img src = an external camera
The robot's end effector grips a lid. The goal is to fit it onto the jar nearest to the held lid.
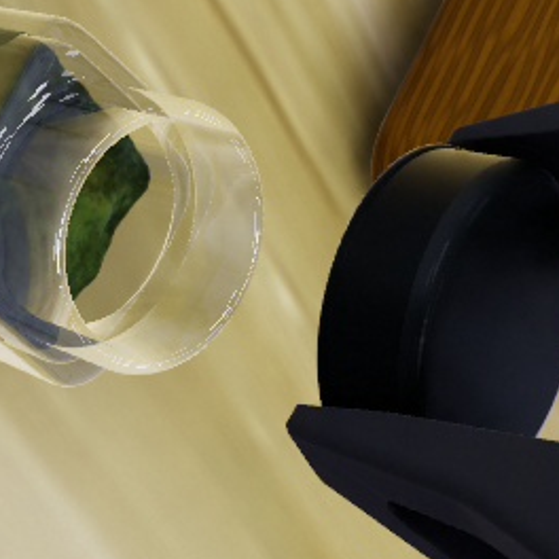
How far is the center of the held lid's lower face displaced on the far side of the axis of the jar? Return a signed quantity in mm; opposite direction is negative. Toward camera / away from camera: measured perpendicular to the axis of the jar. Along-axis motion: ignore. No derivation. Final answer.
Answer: 18.9
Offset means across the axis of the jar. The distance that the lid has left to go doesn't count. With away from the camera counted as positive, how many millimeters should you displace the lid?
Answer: -18.9 mm
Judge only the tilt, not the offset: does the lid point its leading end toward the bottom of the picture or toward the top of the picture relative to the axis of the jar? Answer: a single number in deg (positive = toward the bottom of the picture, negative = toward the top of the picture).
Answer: 3
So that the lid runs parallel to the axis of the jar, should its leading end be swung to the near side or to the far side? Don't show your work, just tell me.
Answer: Far side
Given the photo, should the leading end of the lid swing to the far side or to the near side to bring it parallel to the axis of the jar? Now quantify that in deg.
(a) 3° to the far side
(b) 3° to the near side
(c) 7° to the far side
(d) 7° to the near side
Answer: c
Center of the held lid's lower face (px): (415, 311)
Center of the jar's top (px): (167, 238)
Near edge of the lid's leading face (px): (324, 283)
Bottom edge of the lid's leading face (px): (374, 475)
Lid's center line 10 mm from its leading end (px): (482, 326)
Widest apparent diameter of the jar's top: 282 px
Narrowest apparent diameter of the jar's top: 209 px
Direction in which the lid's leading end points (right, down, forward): [-0.79, -0.18, 0.58]
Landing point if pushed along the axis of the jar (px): (262, 266)
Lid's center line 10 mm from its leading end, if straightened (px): (476, 329)
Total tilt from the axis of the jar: 8°
